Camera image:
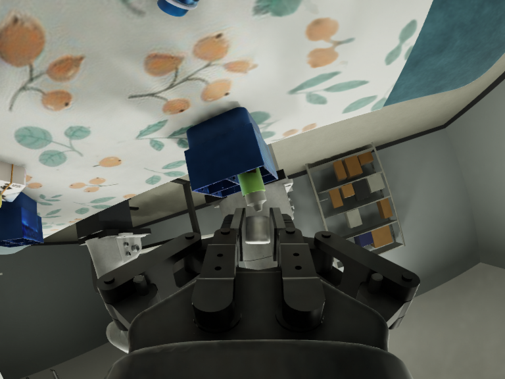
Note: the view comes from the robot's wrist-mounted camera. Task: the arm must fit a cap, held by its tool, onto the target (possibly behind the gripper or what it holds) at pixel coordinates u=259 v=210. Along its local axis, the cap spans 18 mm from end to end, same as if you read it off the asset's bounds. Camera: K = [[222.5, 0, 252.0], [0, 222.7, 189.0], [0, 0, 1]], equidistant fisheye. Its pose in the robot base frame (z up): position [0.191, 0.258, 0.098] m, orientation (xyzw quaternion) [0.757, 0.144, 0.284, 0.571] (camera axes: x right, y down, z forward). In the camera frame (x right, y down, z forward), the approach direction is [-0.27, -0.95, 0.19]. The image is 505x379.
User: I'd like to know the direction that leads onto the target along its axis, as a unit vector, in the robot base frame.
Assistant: [0.00, 0.00, -1.00]
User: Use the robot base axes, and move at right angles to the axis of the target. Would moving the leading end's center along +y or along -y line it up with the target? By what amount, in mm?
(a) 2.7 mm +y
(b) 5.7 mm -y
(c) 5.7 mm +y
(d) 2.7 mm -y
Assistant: d
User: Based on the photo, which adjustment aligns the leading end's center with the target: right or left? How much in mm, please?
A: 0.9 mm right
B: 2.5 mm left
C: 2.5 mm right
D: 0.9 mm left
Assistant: C
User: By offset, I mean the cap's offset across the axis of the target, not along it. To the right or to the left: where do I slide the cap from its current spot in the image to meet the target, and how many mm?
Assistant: To the right, 2.5 mm
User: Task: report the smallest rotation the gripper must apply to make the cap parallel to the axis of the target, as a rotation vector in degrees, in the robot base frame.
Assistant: [-2, 17, 0]
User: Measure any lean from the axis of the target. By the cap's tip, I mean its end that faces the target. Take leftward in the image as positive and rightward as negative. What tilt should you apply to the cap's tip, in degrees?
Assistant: 15°
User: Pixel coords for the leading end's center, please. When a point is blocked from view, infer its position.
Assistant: [257, 217]
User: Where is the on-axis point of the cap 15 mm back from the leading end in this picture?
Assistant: [257, 238]
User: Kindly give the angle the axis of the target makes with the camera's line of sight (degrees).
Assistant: 85 degrees
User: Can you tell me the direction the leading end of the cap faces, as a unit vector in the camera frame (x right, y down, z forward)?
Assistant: [0.00, -0.95, 0.32]
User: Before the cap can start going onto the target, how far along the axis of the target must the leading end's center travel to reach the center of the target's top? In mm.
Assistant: 5.1 mm
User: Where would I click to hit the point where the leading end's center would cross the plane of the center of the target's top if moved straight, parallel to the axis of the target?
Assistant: [255, 211]
